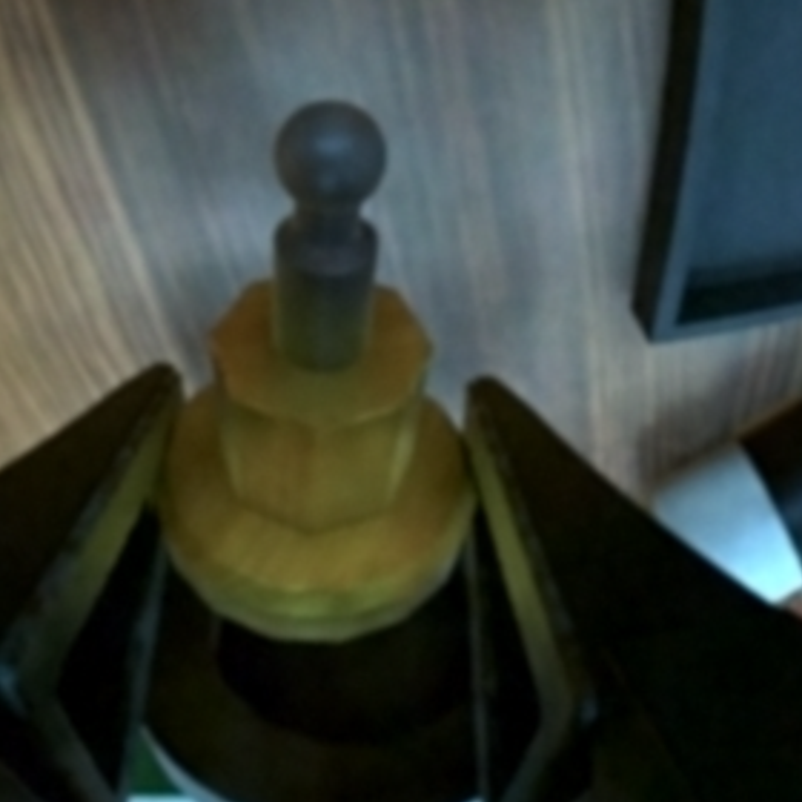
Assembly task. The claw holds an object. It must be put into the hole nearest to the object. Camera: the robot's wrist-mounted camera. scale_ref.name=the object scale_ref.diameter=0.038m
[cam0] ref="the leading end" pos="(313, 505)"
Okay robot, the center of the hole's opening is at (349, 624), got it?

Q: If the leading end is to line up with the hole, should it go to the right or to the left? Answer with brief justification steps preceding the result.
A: Leading end at (313, 505), hole at (349, 624)
Gap along the axis ≈ 26.8 mm
Pushed straight in, it lands at (311, 602)
Its miss has a component of 39.6 px to the left
Scale that way ≈ 6.73 px/mm
Offset = 39.6 / 6.73 = 5.9 mm
Final answer: right

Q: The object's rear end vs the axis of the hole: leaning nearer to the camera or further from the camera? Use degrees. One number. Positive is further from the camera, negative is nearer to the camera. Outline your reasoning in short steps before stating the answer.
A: Leading end at (313, 505)
50 mm back along its center line: (327, 211)
If it were straight, that would be at (323, 164)
The difference has a component of 40.6 px nearer to the camera
At about 5.49 px/mm, that's 40.6 / 5.49 = 7.4 mm
Its rear end leans asin(7.4 / 50) = 9° that way, so its leading end points further from the camera
Final answer: -9

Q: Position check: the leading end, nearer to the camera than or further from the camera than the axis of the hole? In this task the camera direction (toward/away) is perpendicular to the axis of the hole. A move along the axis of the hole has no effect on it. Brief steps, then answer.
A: Leading end at (313, 505), hole at (349, 624)
Gap along the axis ≈ 26.8 mm
Pushed straight in, it lands at (311, 602)
Its miss has a component of 20.0 px further from the camera
Scale that way ≈ 5.33 px/mm
Offset = 20.0 / 5.33 = 3.8 mm
Final answer: further

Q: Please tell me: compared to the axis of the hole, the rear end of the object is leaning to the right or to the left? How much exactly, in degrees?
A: right, 1 degree
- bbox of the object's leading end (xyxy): [164, 393, 464, 640]
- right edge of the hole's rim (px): (488, 624)
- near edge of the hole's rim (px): (344, 745)
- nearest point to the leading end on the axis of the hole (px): (359, 531)
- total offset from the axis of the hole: 7.0 mm
